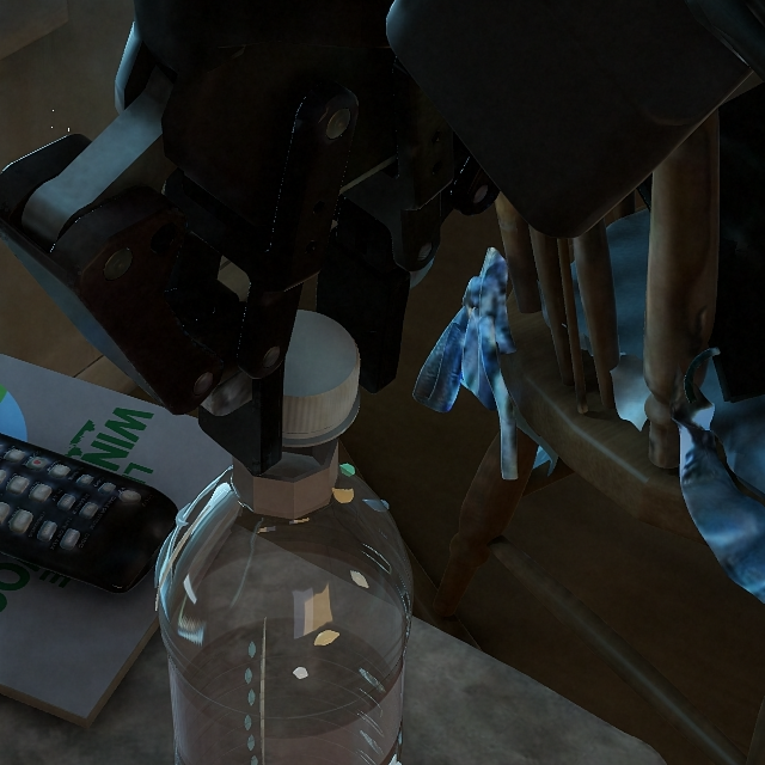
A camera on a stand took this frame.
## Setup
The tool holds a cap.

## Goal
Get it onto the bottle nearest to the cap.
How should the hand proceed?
Swing the cap's top 3 degrees left and 8 degrees farther from the camera, pivoting on its bottom. Shift the cap 2.2 mm left and 11.1 mm closer to the camera. Then push it straight on.
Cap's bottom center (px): (294, 397)
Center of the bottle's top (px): (285, 445)
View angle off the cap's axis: 41 degrees
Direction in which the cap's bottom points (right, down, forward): [-0.09, 0.66, 0.74]
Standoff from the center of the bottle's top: 5.1 mm
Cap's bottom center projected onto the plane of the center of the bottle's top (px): (294, 413)
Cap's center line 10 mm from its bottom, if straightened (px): (294, 364)
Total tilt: 8 degrees
